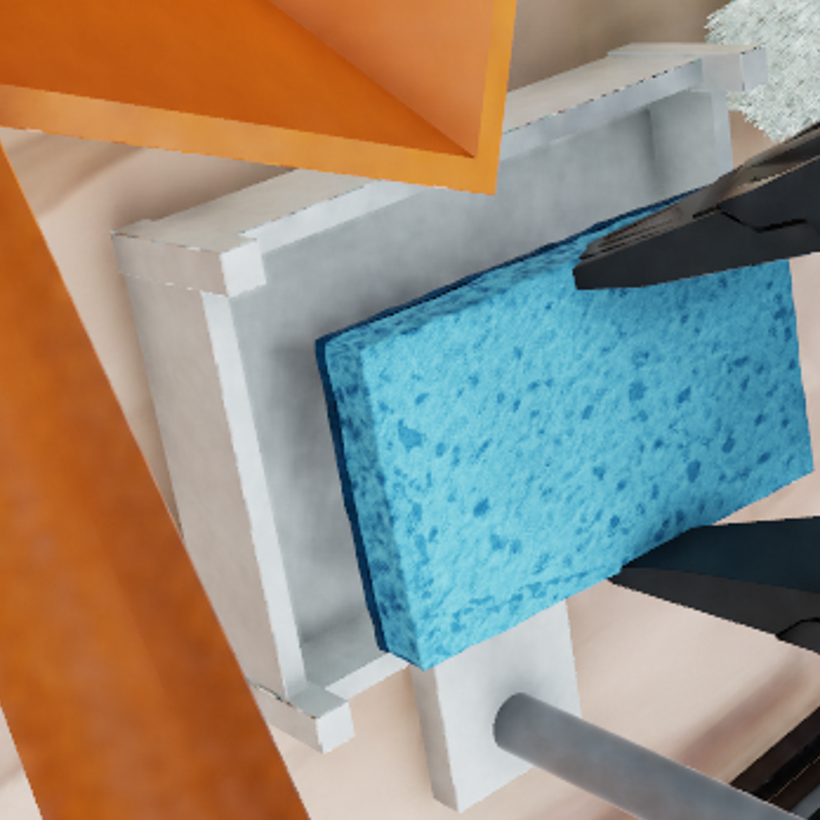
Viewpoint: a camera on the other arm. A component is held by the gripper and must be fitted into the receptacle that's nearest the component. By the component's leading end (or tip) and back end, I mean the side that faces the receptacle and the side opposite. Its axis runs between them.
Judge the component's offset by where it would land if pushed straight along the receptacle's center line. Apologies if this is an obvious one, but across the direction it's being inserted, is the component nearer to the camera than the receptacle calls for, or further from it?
further
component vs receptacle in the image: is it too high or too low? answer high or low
low
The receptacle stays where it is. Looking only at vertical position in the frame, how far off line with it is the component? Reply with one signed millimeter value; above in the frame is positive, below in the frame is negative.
-4 mm
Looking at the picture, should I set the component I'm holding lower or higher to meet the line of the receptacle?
higher
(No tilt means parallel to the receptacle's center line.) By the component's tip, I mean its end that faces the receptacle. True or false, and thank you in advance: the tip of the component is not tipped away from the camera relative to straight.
False
